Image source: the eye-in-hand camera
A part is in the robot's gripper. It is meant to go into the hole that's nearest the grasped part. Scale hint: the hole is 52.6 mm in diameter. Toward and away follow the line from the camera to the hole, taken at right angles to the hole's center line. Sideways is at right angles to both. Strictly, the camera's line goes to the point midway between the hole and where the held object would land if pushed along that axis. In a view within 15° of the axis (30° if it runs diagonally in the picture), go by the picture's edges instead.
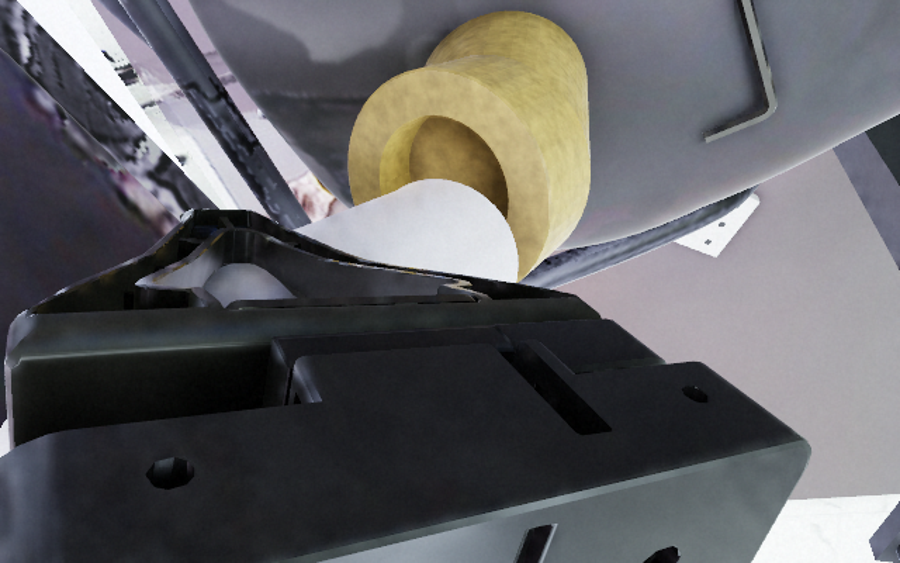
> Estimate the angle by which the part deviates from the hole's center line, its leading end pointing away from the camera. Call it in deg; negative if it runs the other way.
12
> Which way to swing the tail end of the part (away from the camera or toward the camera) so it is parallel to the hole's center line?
away
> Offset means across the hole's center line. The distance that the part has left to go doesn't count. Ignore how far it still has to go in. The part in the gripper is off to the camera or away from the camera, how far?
To the camera, 2.2 mm.
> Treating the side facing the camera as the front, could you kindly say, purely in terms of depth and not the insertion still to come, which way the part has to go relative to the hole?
Toward the back
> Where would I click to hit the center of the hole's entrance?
(440, 192)
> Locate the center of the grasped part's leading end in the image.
(441, 258)
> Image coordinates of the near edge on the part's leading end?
(507, 221)
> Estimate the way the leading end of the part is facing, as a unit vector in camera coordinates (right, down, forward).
[0.37, -0.29, 0.88]
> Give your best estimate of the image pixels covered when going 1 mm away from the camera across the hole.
2.3
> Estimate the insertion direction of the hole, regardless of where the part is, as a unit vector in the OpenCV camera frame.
[0.52, -0.39, 0.76]
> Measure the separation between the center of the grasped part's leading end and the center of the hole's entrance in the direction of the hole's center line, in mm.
20.8 mm
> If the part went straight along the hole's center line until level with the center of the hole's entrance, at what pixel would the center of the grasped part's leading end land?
(473, 236)
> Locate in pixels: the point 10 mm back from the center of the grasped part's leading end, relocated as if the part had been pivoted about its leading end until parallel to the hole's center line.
(425, 269)
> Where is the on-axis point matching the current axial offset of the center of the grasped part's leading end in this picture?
(406, 210)
